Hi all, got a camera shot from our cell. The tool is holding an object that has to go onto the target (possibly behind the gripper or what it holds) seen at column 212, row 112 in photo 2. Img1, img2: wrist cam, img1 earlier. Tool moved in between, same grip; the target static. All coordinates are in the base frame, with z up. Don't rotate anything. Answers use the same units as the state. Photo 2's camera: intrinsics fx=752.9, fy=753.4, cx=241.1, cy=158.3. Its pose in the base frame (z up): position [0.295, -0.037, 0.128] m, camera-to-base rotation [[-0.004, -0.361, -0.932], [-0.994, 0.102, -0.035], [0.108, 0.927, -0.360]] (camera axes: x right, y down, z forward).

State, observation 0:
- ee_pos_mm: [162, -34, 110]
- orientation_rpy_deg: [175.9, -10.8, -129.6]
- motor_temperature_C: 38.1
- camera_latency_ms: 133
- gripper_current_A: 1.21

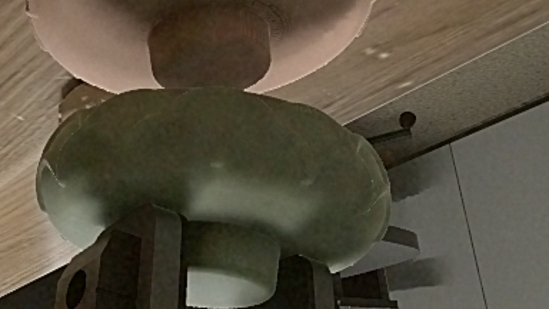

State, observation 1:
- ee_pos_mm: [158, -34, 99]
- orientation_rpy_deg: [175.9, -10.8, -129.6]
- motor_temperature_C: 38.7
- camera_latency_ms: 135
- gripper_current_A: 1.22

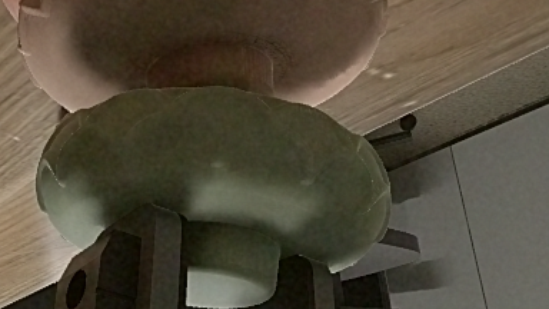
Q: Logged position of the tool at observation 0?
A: [162, -34, 110]
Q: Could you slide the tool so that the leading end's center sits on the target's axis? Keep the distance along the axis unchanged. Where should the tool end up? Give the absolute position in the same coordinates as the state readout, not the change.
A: [158, -34, 99]
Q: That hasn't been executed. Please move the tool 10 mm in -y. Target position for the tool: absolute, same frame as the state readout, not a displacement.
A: [158, -44, 99]
